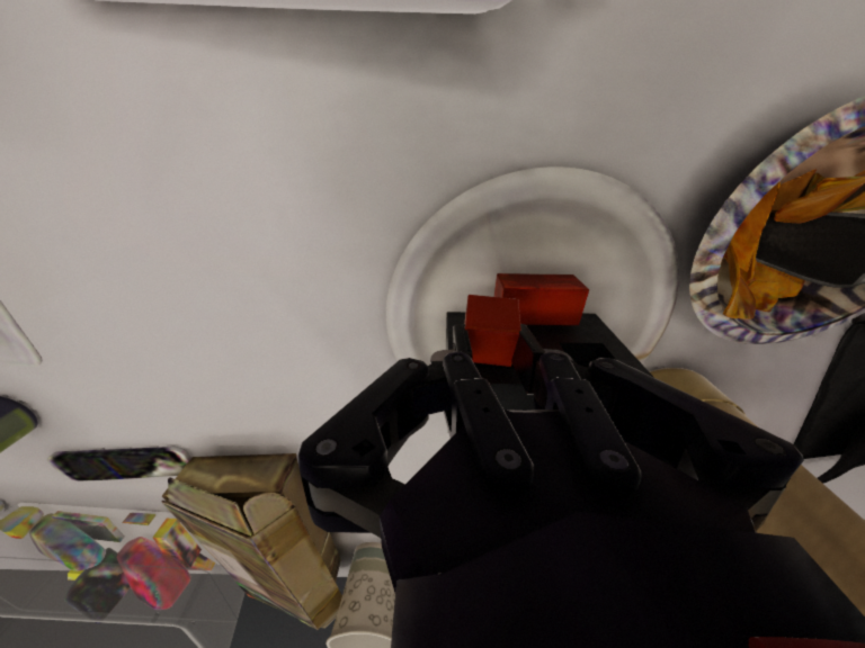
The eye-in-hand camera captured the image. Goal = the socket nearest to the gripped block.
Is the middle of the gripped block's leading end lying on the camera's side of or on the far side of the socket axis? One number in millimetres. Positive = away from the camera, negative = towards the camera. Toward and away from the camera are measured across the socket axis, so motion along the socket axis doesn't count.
-8.9
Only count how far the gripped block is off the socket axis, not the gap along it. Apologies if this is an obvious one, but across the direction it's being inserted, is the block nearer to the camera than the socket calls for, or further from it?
nearer
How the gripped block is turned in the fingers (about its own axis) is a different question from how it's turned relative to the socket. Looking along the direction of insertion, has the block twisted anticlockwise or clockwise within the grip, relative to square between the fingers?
clockwise
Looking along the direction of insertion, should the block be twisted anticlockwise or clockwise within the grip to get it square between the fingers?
anticlockwise
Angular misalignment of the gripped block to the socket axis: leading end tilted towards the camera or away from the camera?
away
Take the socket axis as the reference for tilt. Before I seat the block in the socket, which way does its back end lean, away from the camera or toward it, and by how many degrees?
Toward the camera, by 15 degrees.
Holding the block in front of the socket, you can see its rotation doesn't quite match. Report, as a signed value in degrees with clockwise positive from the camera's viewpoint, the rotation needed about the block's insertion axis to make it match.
-7 degrees
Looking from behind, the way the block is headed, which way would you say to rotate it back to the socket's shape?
Counterclockwise.
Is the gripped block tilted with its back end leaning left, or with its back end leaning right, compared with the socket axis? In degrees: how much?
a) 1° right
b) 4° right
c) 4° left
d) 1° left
b
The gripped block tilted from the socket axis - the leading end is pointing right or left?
left
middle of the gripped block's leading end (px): (486, 346)
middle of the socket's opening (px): (497, 354)
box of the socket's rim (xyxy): [471, 341, 525, 368]
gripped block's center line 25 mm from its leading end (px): (492, 317)
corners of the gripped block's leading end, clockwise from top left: (464, 327), (509, 331), (511, 367), (461, 361)
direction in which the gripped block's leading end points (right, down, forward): [0.00, 0.69, 0.72]
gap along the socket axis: 11.4 mm
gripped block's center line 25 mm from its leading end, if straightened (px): (490, 310)
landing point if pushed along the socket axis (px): (484, 361)
